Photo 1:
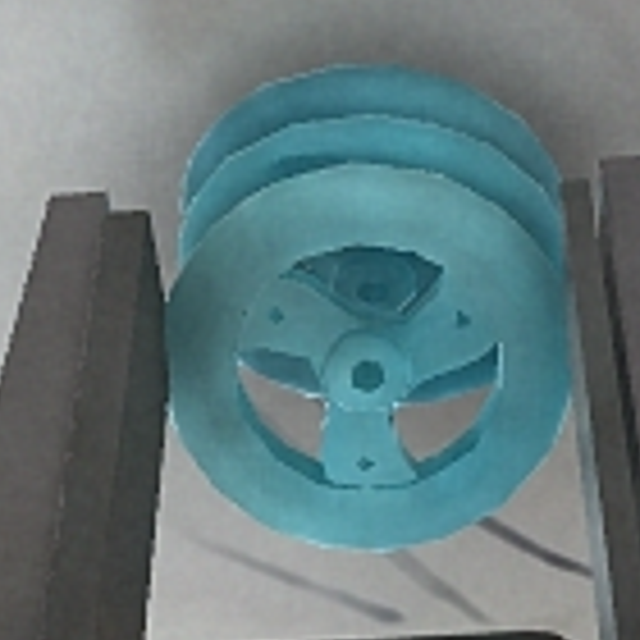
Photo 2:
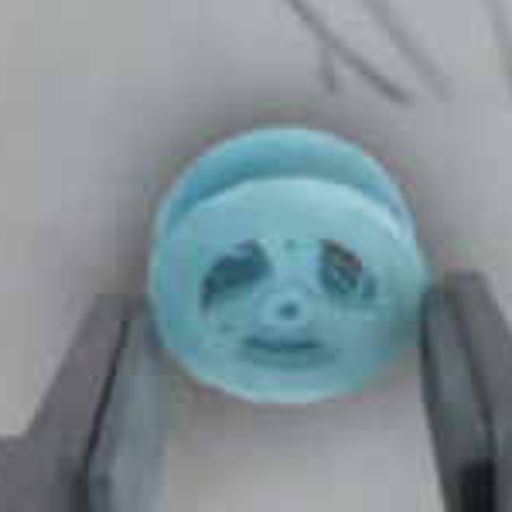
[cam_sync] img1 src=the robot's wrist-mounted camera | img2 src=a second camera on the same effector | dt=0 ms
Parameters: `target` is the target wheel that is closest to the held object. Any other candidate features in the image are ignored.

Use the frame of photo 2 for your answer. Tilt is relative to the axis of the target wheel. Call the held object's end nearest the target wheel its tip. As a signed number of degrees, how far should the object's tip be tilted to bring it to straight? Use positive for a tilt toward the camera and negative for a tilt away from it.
-23°
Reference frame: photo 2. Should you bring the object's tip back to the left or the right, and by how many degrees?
The left, 7°
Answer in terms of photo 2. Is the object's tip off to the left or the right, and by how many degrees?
The right, 7°
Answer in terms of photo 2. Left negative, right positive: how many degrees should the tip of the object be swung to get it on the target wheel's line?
-7°
